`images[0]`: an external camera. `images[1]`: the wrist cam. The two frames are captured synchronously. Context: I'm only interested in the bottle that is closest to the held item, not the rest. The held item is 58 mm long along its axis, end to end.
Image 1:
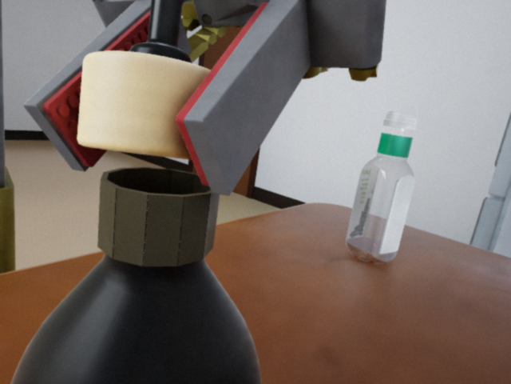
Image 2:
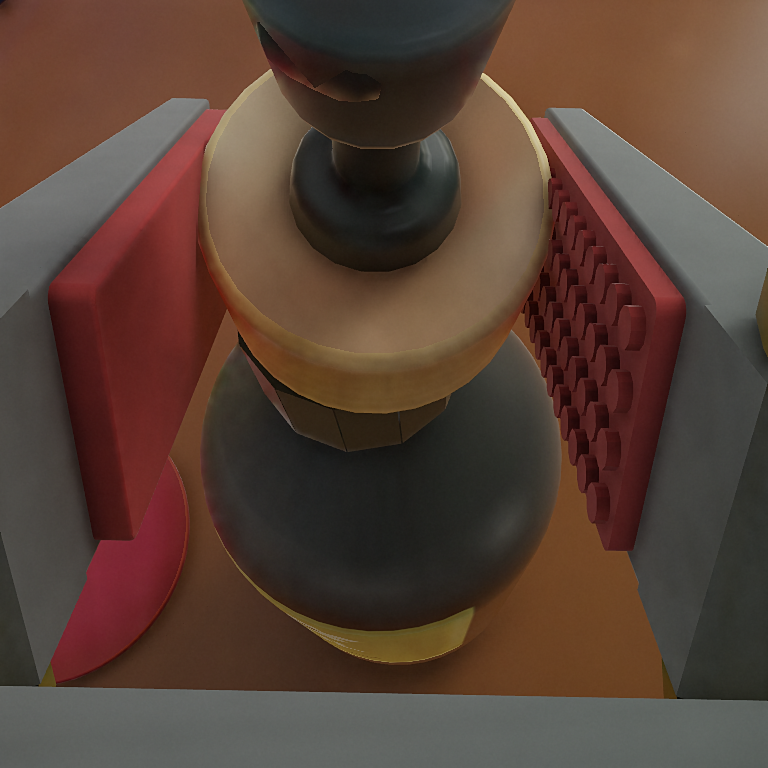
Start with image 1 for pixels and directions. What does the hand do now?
Swing the held item's rear end 9° closer to the camera, pivoting on its leading end. Shift the held item 0.3 cm right and 0.2 cm closer to the camera. Then guide it straight on.
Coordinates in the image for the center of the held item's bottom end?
[152, 154]
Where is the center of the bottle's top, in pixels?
[163, 179]
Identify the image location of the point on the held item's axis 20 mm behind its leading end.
[159, 79]
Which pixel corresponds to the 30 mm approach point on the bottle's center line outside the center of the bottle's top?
[172, 65]
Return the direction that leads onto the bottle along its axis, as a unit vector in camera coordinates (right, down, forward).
[-0.14, 0.96, 0.24]
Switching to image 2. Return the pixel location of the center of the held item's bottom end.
[374, 272]
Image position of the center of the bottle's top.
[348, 299]
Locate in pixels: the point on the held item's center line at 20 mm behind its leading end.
[375, 201]
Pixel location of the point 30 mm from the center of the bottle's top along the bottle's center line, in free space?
[320, 161]
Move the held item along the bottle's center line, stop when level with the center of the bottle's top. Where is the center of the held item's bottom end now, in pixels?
[377, 296]
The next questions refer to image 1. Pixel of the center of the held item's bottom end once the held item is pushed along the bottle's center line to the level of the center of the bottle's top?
[150, 177]
